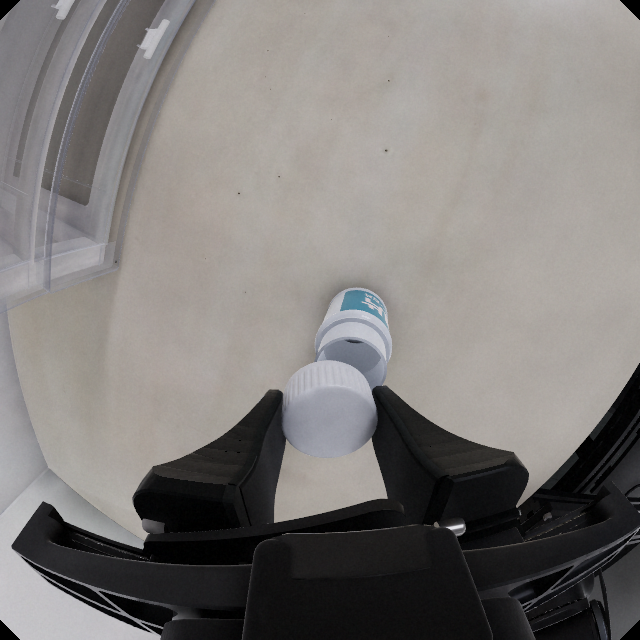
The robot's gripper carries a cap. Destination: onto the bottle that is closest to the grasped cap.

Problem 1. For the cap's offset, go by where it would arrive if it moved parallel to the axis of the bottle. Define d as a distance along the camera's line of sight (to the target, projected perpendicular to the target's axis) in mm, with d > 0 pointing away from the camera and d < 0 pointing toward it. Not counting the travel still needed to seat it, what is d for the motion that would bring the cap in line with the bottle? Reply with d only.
-10.3
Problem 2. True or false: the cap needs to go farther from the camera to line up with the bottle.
False
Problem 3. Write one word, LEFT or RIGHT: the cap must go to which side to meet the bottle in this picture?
RIGHT
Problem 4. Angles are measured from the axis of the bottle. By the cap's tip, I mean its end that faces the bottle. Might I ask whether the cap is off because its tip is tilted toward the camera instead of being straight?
No
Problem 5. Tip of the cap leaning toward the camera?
No
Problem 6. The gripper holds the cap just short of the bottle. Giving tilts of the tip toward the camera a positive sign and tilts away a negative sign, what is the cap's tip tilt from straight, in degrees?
-2.1°
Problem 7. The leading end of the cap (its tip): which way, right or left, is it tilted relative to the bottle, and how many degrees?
Left, 11.5°
